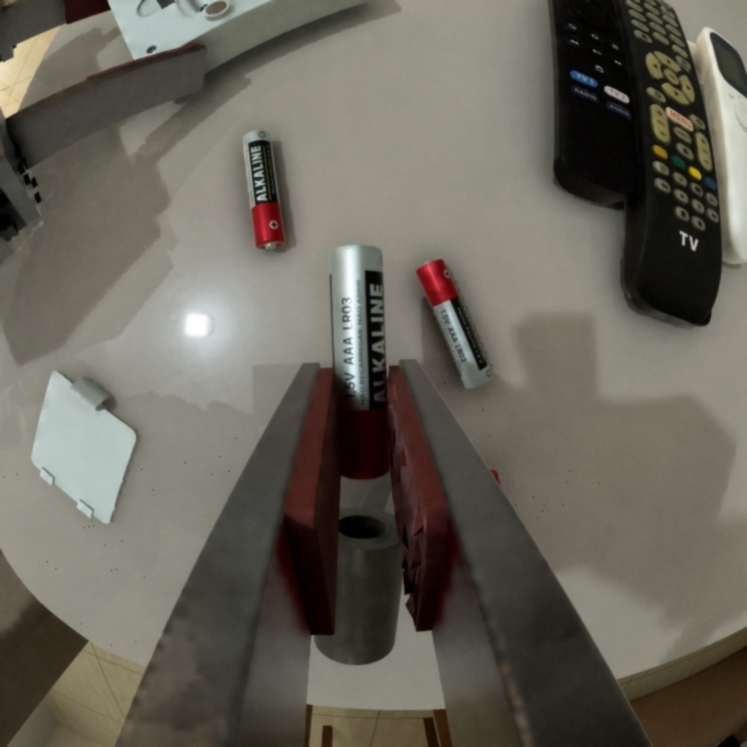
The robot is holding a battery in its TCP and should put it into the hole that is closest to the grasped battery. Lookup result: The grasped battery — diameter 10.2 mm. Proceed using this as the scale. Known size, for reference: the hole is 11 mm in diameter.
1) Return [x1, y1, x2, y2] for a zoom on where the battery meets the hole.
[160, 250, 480, 570]
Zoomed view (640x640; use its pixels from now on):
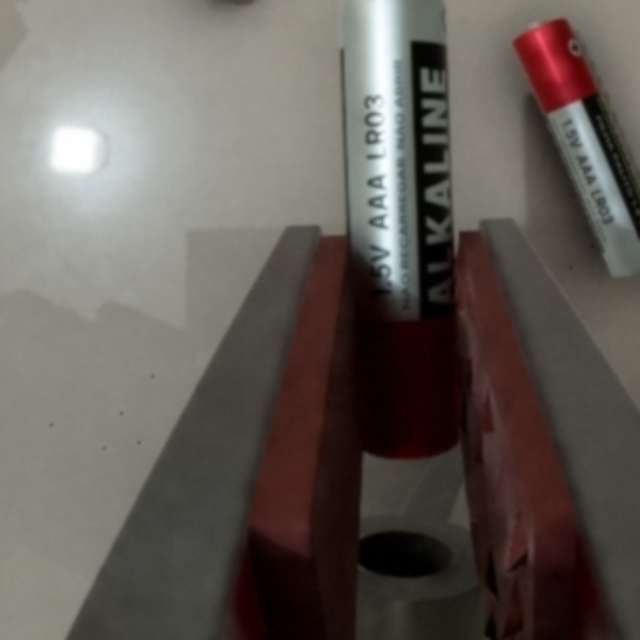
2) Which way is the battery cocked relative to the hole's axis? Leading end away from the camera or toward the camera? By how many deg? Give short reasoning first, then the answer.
If it were straight, the battery would be seen about 70° from end-on
It's seen about 69° from end-on
Its tail end leans 70 - 69 = 1° toward the camera, so its leading end points away from the camera
Answer: 1° away
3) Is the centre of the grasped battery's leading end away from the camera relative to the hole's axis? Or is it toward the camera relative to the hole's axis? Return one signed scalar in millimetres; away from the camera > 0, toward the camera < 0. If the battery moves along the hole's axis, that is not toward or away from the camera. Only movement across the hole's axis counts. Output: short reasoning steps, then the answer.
Leading end at [409, 453], hole at [402, 553]
Gap along the axis ≈ 12.8 mm
Pushed straight in, it lands at [402, 565]
Its miss has a component of 12.2 px toward the camera
Scale that way ≈ 4.34 px/mm
Offset = 12.2 / 4.34 = 2.8 mm
Answer: -2.8
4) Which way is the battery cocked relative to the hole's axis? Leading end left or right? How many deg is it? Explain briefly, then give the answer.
Leading end at [409, 453]
30 mm back along its center line: [396, 148]
If it were straight, that would be at [427, 148]
The difference has a component of 30.8 px left
At about 10.63 px/mm, that's 30.8 / 10.63 = 2.9 mm
Its tail end leans asin(2.9 / 30) = 6° that way, so its leading end points right
Answer: 6° right
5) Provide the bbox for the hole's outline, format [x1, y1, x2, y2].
[351, 531, 452, 577]
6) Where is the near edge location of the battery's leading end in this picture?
[408, 472]
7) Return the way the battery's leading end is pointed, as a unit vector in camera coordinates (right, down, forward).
[0.04, 0.99, 0.10]
